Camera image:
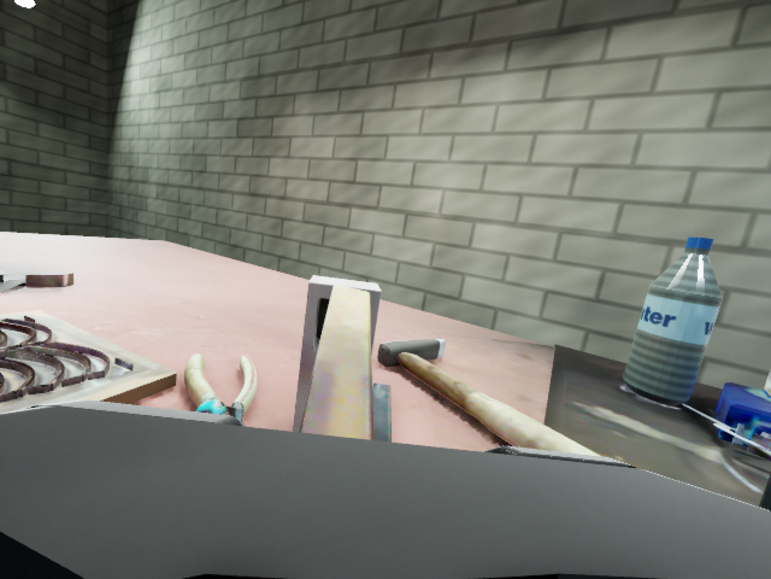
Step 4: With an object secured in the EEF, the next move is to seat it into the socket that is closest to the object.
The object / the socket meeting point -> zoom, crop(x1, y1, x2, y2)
crop(230, 170, 510, 450)
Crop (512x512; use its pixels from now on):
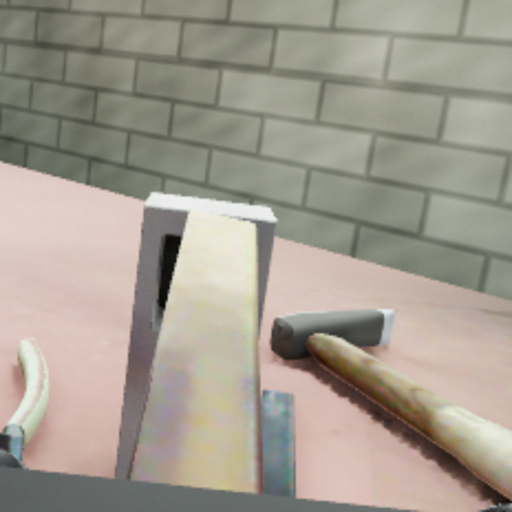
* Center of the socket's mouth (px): [189, 286]
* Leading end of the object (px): [212, 261]
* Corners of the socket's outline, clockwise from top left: [161, 233], [228, 241], [215, 336], [150, 330]
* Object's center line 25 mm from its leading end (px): [208, 295]
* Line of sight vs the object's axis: 27.8°
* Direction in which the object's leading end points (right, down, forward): [-0.06, -0.40, 0.92]

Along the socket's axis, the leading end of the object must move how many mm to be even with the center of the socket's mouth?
Unclear at this size: probably 0 to 24 mm. A closer look would help.
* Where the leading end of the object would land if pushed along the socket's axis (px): [212, 249]

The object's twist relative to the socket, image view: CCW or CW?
CW

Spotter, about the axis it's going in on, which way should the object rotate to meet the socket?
Counterclockwise

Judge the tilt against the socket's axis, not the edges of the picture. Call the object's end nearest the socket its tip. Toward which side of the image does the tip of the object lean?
Right

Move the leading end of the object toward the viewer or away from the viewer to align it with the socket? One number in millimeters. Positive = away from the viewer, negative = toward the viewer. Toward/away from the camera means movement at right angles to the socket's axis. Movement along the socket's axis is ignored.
16.4

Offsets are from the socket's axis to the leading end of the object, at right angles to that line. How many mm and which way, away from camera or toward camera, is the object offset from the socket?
16.4 mm toward the camera.

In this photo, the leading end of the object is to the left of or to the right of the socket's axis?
Right

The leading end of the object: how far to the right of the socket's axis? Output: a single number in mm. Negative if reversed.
8.2

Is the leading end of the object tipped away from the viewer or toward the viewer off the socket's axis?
Toward

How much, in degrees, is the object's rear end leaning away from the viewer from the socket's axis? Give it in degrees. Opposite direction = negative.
12.8

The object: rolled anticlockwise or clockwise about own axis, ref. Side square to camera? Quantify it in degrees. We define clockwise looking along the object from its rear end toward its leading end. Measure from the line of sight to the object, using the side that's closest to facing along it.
Clockwise, 7.0°
